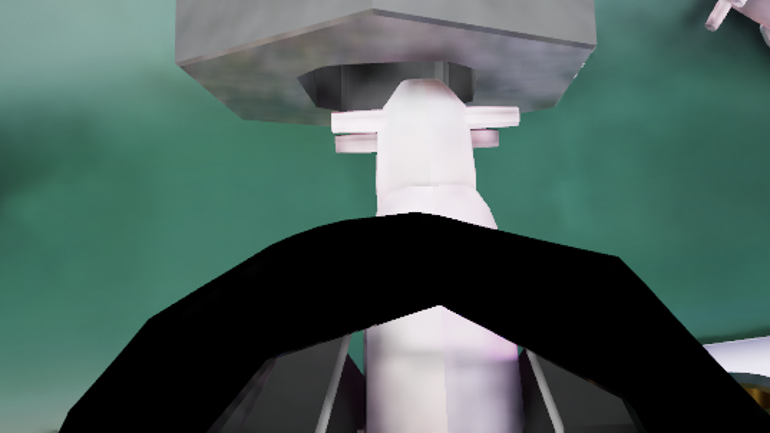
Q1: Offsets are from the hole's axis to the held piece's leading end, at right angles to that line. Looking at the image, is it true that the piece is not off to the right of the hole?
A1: No
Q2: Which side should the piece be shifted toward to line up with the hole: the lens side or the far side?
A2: the far side
